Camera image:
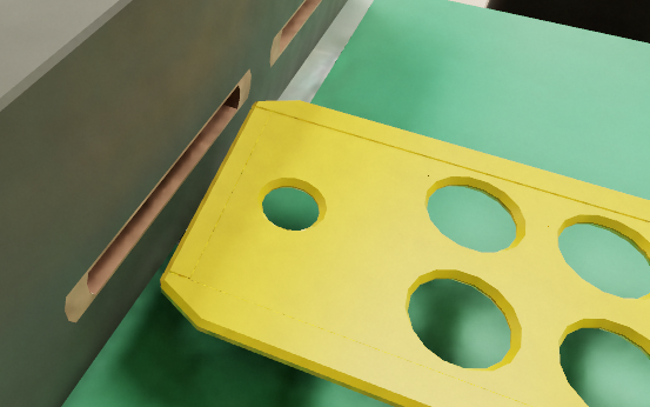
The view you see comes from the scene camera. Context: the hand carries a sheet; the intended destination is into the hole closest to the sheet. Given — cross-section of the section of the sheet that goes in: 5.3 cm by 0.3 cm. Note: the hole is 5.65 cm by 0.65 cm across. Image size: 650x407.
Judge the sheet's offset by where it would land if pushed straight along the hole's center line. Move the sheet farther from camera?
Yes

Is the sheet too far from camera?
No

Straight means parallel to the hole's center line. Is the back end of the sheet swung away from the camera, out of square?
Yes

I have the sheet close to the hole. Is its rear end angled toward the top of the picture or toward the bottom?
Top

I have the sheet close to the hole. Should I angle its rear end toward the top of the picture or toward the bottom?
Bottom

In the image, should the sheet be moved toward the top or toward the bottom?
Bottom

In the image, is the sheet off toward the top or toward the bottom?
Top

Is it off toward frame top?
Yes
